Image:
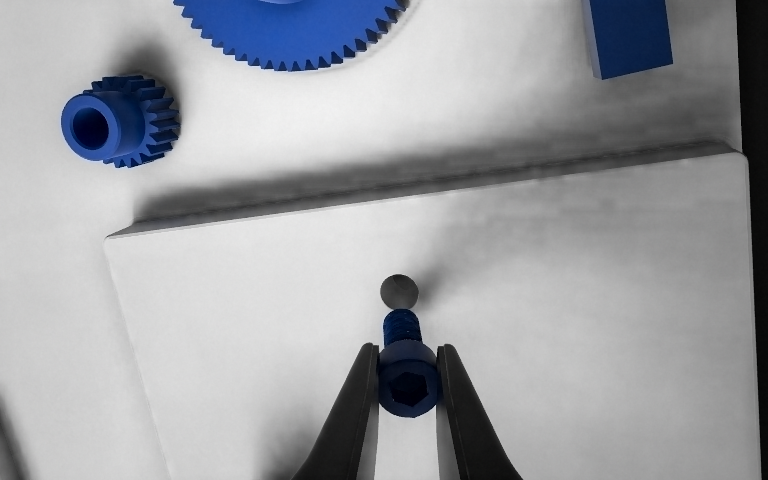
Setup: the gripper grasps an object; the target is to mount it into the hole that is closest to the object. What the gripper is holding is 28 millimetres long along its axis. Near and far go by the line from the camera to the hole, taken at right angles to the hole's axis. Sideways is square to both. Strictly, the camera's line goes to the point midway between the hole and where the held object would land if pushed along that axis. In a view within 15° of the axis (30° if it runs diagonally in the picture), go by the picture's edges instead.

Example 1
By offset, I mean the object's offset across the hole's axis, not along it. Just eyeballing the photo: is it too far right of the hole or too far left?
It's too far right.
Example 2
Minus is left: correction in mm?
-3.5 mm
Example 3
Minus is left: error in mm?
3.5 mm
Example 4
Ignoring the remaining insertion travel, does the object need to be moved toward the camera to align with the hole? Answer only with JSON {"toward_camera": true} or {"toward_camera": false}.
{"toward_camera": true}
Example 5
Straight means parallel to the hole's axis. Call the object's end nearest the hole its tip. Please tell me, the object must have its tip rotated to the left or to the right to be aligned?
To the right.
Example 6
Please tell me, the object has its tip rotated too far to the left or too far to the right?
Too far to the left.
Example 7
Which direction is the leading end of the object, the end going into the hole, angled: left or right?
left
